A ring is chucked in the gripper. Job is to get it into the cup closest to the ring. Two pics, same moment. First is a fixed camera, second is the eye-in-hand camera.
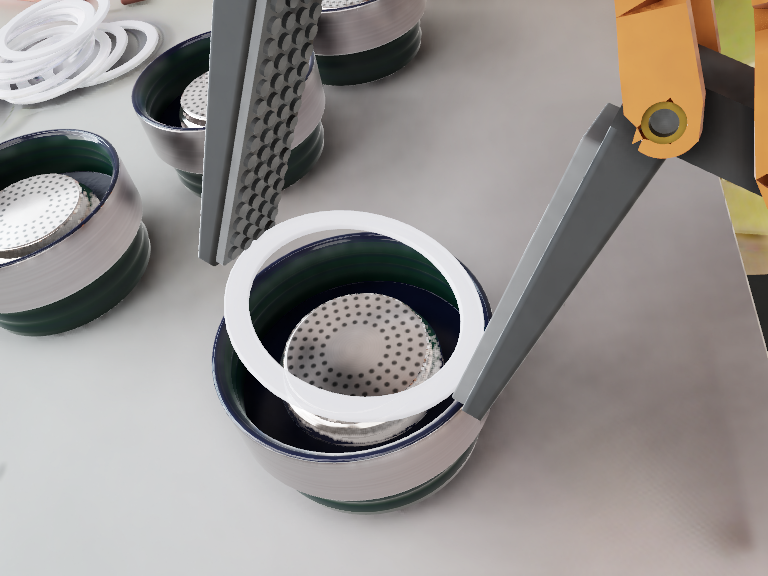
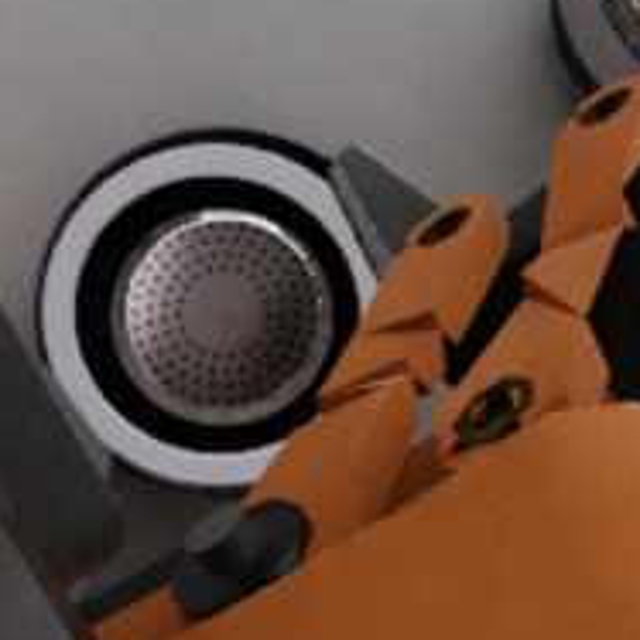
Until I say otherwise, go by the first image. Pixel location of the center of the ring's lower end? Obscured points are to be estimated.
[356, 307]

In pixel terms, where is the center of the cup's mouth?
[350, 331]

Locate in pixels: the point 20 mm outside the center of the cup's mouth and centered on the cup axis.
[333, 276]

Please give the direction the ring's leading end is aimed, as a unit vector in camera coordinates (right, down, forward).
[-0.17, 0.63, 0.76]

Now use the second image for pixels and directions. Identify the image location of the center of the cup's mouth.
[226, 308]

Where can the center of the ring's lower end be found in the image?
[215, 318]

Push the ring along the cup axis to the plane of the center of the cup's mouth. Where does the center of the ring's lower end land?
[212, 322]

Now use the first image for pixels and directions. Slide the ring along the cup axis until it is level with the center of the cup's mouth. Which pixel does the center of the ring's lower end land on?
[363, 333]

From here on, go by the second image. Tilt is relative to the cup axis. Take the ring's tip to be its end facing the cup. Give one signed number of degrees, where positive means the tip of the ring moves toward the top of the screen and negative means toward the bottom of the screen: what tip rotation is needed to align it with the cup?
-15

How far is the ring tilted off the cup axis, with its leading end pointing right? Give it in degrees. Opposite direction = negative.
9

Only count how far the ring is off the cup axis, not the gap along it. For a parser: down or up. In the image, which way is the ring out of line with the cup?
down

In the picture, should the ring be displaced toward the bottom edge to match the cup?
No
